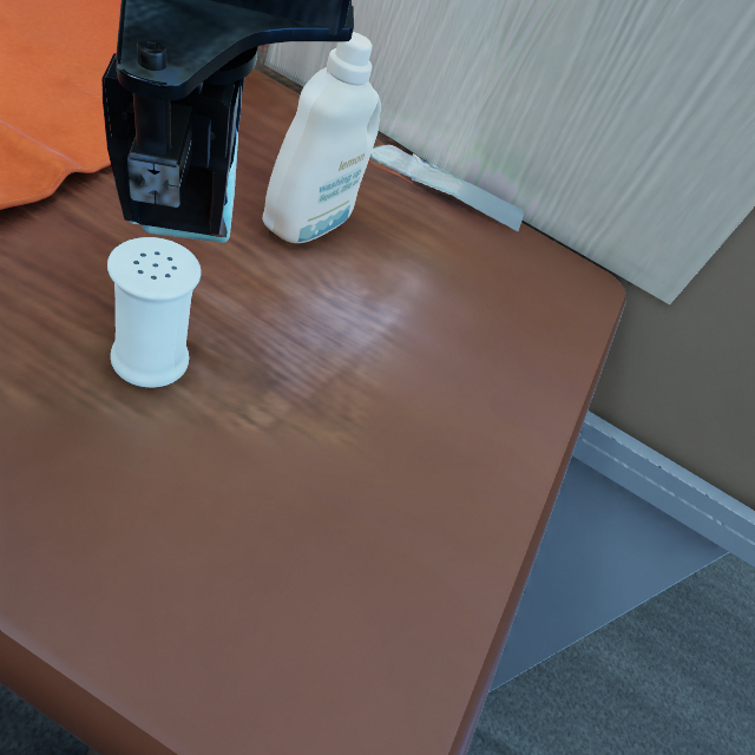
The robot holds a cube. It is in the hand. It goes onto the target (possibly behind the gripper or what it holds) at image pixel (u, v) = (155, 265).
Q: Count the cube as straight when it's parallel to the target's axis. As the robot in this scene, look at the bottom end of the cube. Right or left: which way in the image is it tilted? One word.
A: right

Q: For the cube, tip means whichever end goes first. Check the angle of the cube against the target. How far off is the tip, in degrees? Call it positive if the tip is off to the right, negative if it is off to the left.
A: +4°

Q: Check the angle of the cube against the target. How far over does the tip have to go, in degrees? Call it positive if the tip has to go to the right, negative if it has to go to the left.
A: -4°

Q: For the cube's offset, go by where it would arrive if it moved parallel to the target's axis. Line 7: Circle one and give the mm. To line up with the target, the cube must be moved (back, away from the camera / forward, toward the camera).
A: Back, away from the camera, 2.4 mm

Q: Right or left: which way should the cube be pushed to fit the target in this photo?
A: It should be pushed to the left.
